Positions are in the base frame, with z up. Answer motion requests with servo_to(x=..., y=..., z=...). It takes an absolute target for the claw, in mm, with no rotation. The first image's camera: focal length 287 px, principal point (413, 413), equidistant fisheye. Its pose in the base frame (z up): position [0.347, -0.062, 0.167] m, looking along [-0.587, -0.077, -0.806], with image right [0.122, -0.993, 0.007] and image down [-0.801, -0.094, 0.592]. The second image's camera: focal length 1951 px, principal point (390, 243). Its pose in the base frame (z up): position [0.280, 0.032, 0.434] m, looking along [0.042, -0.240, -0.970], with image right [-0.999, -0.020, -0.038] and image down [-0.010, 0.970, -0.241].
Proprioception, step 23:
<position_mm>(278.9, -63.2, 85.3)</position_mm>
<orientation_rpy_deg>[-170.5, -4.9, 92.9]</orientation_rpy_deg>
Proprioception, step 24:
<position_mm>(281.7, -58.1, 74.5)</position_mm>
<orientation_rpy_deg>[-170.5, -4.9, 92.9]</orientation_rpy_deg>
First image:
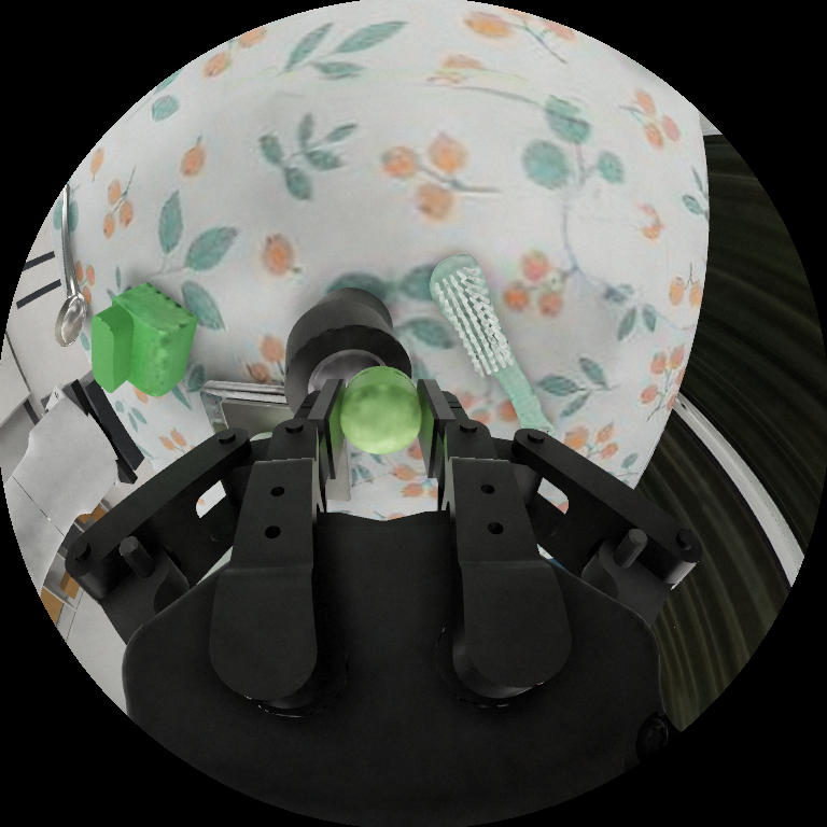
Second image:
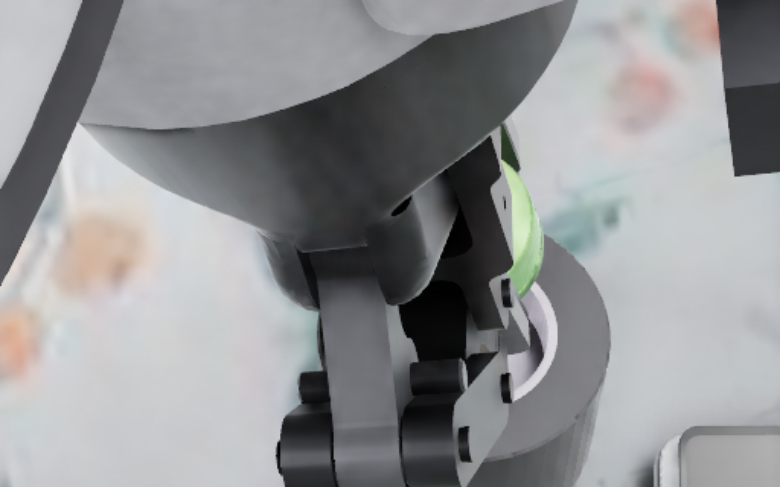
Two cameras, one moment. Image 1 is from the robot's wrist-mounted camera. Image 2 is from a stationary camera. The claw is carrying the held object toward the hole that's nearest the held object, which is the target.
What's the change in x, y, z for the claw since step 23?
(2.8, 5.1, -10.8)
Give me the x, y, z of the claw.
(281.7, -58.1, 74.5)
